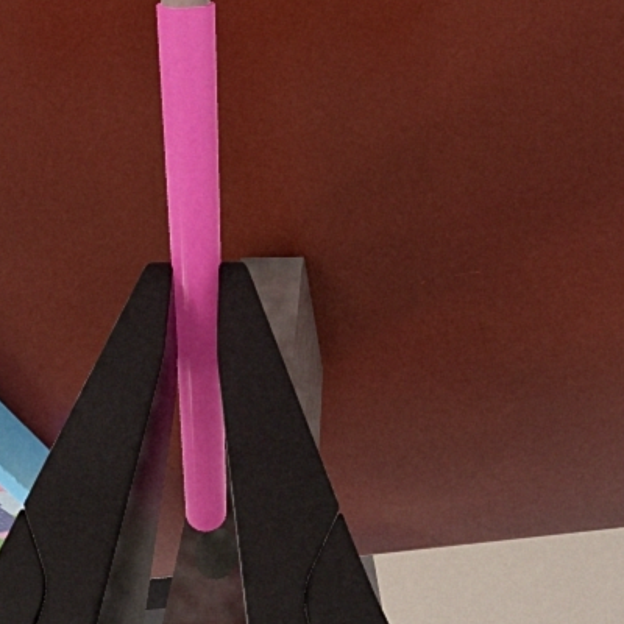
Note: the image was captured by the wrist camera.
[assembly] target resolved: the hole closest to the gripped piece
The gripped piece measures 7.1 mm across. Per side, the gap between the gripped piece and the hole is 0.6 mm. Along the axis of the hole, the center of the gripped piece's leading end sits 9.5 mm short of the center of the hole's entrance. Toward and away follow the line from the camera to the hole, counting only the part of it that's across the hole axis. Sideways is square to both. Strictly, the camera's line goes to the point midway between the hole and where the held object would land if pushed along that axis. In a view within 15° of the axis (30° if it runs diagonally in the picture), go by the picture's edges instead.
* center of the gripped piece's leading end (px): [206, 511]
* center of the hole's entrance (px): [216, 553]
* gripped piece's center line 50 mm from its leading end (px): [196, 273]
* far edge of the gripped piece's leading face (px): [198, 495]
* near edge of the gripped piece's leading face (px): [214, 529]
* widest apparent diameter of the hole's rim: 52 px
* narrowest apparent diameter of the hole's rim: 44 px
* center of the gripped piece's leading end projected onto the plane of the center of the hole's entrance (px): [216, 537]
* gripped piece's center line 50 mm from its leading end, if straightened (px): [127, 326]
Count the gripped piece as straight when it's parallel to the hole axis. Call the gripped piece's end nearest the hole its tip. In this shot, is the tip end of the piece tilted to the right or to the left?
It's tilted to the left.
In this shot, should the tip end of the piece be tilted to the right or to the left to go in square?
It should be tilted to the right.
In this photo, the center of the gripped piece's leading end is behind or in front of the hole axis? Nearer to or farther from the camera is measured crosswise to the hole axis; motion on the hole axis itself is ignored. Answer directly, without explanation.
behind
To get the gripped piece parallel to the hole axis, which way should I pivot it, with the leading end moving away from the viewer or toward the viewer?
away
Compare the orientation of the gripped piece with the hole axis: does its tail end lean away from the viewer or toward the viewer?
away
